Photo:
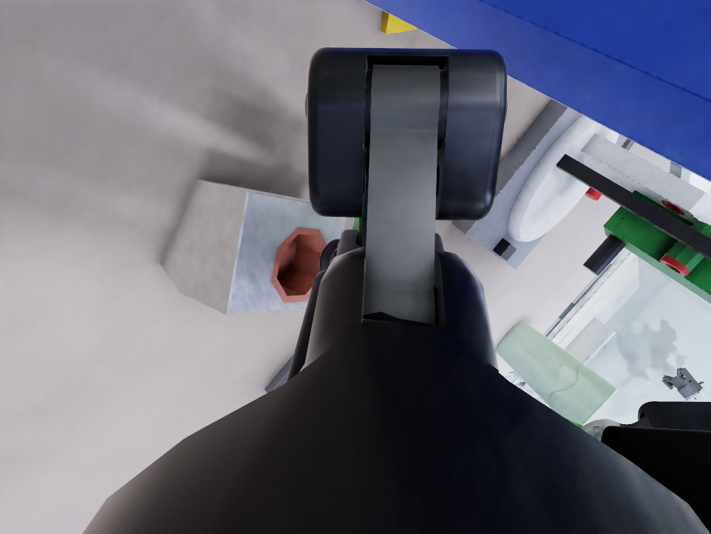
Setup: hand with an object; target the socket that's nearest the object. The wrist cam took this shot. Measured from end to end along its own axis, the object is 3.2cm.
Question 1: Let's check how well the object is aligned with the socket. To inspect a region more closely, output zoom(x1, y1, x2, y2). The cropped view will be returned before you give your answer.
zoom(220, 170, 370, 320)
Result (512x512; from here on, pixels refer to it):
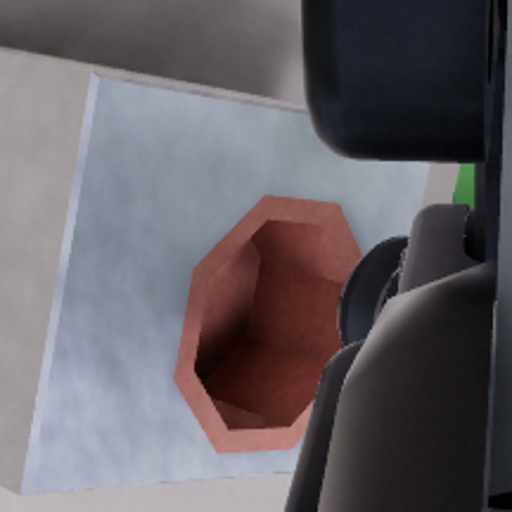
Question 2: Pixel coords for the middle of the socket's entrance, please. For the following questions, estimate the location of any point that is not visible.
(279, 326)
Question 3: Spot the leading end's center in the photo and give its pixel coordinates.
(379, 303)
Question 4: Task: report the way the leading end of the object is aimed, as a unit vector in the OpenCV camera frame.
[-0.73, -0.23, 0.64]
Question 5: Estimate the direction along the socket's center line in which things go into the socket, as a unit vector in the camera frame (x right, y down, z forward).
[-0.78, -0.24, 0.58]
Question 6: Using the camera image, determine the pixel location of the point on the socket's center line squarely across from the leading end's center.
(345, 348)
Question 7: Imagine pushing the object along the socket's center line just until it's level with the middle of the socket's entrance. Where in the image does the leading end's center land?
(312, 283)
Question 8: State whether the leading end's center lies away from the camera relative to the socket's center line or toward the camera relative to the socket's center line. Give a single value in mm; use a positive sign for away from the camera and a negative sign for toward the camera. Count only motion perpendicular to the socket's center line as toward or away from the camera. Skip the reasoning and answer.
3
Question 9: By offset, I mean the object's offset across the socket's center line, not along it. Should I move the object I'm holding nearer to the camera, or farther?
I should move it nearer.
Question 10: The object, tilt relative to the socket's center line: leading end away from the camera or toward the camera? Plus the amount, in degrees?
Away, 4°
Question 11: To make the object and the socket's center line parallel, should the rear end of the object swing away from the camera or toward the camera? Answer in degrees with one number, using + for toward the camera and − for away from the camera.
-4
